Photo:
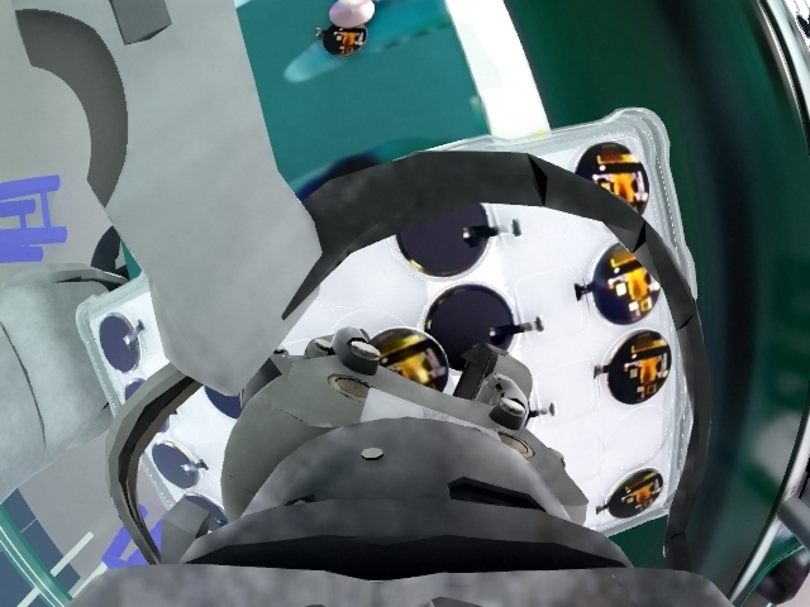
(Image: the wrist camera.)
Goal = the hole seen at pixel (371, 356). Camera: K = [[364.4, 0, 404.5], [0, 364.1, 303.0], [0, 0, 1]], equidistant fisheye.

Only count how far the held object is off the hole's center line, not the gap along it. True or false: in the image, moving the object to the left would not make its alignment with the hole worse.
True

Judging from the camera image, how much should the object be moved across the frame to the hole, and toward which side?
18 mm toward the left

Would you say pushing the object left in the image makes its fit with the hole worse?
No
